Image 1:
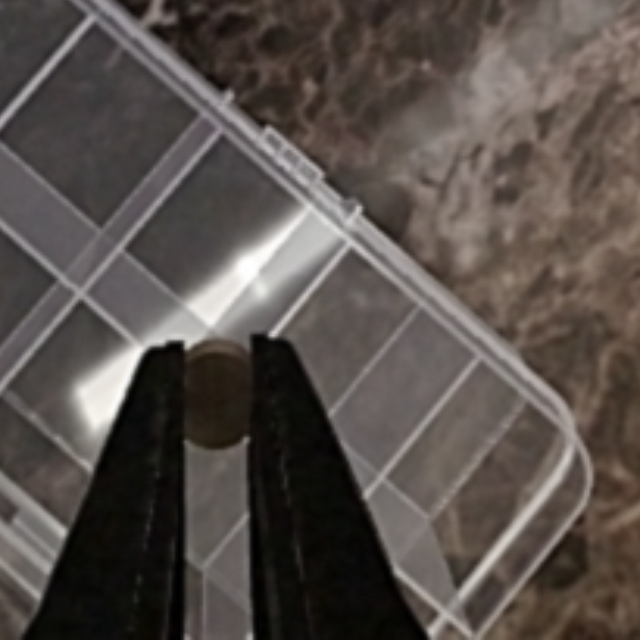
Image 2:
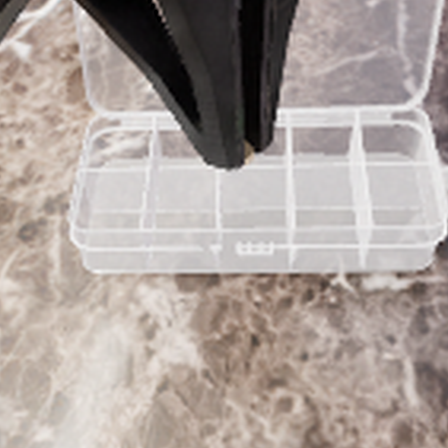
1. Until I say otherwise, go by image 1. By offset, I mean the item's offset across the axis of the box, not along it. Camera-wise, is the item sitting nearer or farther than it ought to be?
farther

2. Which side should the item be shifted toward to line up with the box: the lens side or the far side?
the lens side

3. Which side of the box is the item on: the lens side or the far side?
the far side
